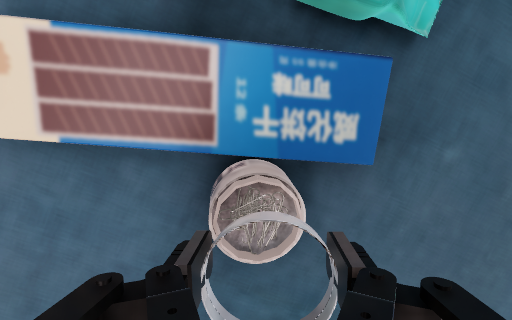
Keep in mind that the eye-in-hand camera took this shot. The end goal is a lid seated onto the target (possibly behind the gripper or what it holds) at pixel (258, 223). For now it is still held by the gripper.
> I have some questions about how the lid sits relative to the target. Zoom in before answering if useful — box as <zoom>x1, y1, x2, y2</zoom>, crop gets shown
<zoom>160, 60, 420, 320</zoom>
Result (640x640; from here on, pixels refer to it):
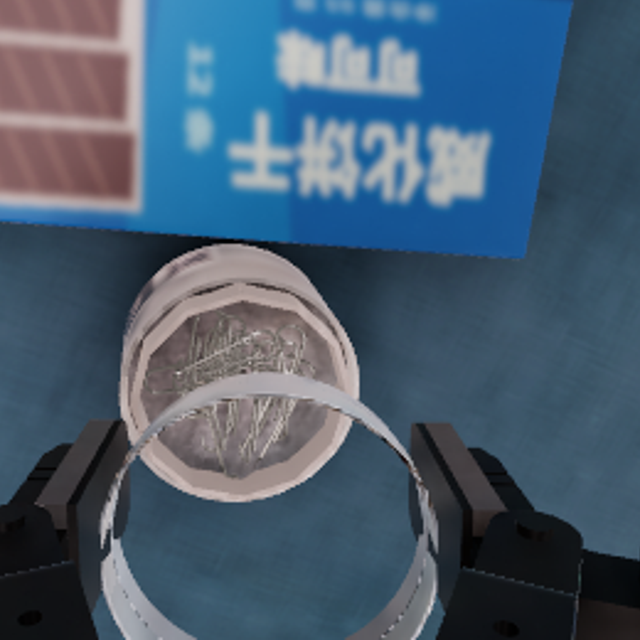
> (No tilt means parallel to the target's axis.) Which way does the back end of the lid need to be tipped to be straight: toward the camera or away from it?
The back end needs to be tipped away from the camera.
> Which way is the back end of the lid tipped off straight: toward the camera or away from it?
The back end is tipped toward the camera.
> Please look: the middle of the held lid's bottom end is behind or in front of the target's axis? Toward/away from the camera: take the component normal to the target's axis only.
Behind
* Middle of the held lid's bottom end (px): [267, 518]
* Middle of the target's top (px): [243, 401]
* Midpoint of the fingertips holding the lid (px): [268, 472]
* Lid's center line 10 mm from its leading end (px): [267, 547]
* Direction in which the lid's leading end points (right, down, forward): [0.04, -0.15, 0.99]
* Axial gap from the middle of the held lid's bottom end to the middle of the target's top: 33.1 mm
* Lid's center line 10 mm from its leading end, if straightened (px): [275, 551]
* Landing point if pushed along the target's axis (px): [246, 435]
